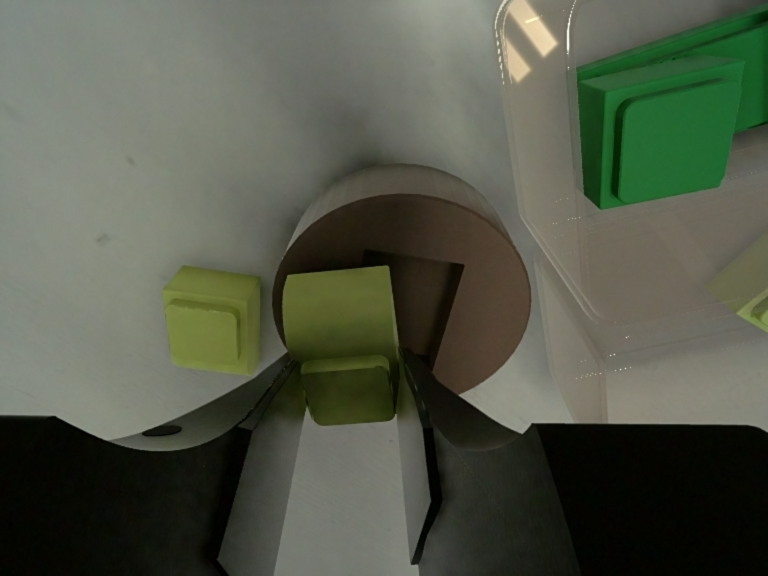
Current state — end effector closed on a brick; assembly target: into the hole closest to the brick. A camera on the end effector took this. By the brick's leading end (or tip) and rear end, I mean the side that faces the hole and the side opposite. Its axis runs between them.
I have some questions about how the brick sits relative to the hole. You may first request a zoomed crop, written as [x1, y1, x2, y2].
[170, 140, 550, 520]
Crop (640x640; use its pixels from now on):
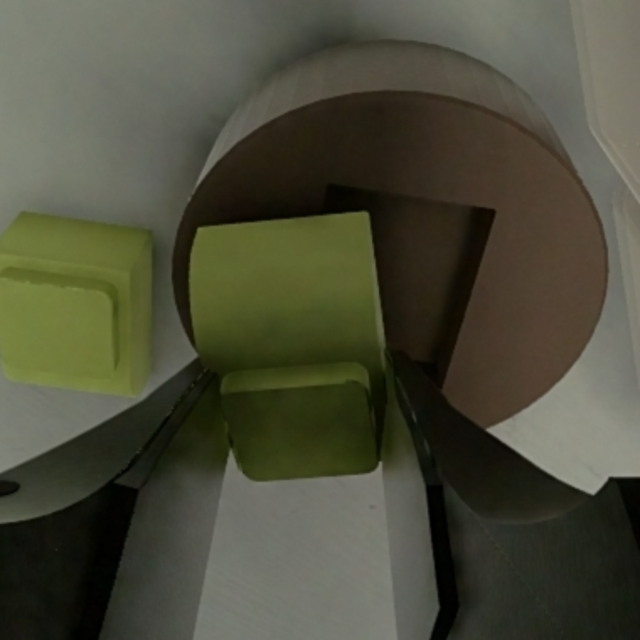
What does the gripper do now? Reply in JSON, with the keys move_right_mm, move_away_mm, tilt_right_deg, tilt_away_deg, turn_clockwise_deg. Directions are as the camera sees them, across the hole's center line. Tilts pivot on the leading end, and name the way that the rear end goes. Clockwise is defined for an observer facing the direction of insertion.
{"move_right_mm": 17.3, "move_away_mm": -2.5, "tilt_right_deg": -1, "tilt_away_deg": -4, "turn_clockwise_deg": 16}
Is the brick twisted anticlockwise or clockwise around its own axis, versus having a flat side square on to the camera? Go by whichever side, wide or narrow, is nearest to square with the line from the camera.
anticlockwise
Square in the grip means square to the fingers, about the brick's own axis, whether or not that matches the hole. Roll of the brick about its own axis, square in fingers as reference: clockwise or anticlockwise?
anticlockwise
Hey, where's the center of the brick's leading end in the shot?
(302, 315)
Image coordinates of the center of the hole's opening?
(388, 299)
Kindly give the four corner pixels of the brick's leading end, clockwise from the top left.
(196, 226), (368, 210), (391, 389), (249, 401)
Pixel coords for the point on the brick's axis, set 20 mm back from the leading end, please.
(296, 389)
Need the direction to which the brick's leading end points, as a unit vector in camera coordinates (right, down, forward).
[0.00, -0.60, 0.80]
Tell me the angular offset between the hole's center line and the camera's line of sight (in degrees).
36.3°
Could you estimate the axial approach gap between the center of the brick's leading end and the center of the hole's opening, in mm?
3.7 mm
